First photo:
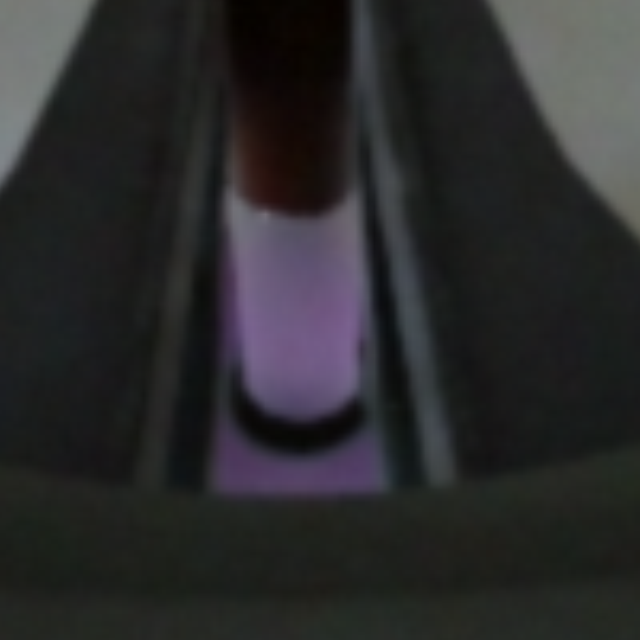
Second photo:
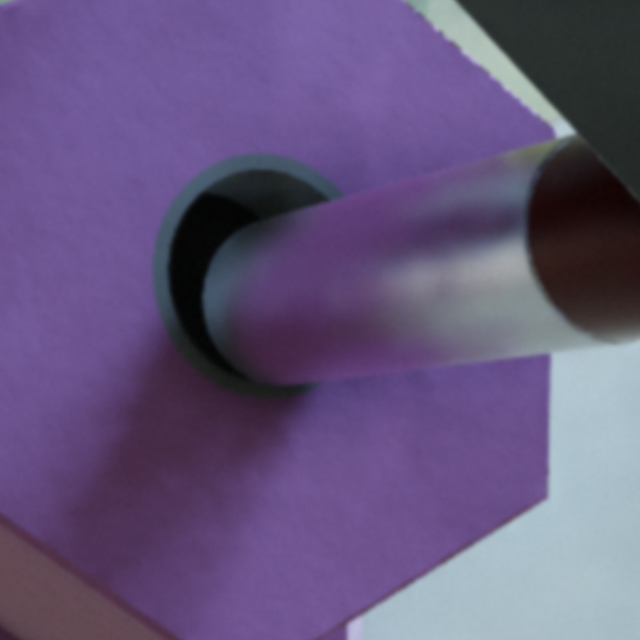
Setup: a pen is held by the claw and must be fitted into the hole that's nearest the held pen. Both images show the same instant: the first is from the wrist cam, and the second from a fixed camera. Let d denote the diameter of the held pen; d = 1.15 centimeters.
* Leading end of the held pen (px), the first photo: (301, 377)
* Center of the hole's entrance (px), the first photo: (300, 394)
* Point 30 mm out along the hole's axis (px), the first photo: (292, 258)
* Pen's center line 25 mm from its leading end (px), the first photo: (298, 261)
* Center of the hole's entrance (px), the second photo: (267, 274)
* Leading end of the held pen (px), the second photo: (275, 302)
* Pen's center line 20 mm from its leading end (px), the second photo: (417, 274)
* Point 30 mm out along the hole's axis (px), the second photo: (493, 214)
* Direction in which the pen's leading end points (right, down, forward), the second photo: [-0.52, 0.18, 0.84]
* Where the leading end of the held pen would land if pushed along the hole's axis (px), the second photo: (273, 302)
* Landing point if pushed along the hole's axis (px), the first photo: (301, 378)

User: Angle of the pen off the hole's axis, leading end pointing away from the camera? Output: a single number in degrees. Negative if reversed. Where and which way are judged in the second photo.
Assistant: +0.4

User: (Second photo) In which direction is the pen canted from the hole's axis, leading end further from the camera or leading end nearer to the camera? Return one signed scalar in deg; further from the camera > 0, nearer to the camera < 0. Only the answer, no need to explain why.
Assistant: +0.4

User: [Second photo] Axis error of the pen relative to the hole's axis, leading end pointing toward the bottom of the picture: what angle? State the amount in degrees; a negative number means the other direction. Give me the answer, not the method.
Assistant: -1.0

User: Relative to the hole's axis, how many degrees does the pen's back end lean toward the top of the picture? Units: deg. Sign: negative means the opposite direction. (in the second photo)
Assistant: -1.0

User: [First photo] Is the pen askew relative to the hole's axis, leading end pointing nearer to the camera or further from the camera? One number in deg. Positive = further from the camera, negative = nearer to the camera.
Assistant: -1.0
